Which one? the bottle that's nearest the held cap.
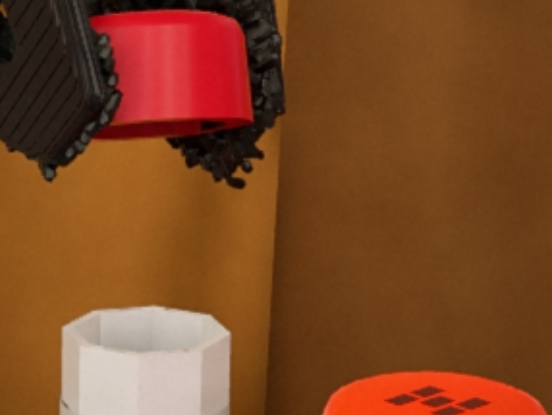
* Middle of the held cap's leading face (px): [147, 129]
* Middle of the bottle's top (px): [147, 330]
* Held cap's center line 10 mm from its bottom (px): [141, 58]
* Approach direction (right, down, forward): [-0.05, 0.97, 0.24]
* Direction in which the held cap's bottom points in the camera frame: [0.08, 1.00, -0.05]
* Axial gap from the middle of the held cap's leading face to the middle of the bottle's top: 31 mm
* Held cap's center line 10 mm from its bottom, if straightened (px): [148, 58]
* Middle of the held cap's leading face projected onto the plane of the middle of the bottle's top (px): [143, 343]
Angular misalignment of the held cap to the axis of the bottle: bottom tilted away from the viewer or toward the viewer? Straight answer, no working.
Toward
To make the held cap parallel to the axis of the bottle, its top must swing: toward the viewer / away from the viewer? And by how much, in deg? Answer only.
Toward, 17.7 degrees
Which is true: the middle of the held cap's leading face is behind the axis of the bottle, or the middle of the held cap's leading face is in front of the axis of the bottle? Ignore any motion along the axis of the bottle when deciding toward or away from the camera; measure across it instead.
In front
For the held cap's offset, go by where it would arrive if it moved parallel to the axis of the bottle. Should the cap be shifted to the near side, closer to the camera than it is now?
No
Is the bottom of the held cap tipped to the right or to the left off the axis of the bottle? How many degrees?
Right, 5.5 degrees
